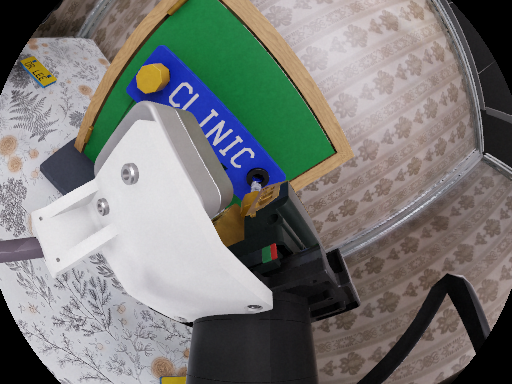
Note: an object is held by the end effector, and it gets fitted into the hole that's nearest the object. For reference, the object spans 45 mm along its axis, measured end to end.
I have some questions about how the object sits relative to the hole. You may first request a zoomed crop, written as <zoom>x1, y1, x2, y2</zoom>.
<zoom>230, 120, 330, 220</zoom>
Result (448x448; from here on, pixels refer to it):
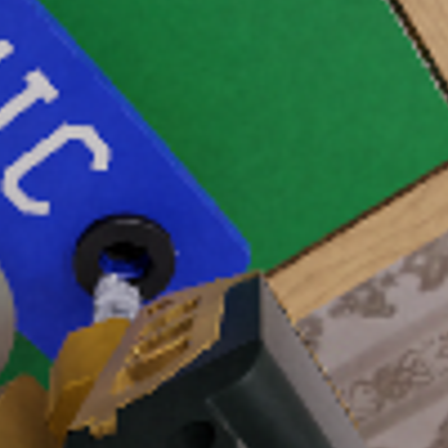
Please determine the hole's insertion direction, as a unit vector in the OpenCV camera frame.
[-0.01, -0.61, 0.79]
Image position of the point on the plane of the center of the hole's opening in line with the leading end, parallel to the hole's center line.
(115, 266)
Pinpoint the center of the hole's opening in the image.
(124, 265)
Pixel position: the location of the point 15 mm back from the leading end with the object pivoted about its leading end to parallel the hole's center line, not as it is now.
(117, 333)
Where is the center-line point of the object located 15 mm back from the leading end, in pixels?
(116, 330)
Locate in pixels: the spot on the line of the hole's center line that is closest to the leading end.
(125, 290)
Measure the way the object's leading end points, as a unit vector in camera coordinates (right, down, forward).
[-0.01, -0.57, 0.82]
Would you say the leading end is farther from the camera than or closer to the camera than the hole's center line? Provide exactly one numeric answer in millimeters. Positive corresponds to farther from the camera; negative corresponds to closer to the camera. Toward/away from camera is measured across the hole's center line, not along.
0
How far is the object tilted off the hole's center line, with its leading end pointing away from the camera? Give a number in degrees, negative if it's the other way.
3
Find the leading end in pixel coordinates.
(116, 291)
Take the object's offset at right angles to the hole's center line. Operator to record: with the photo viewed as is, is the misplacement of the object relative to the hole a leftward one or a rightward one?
Leftward
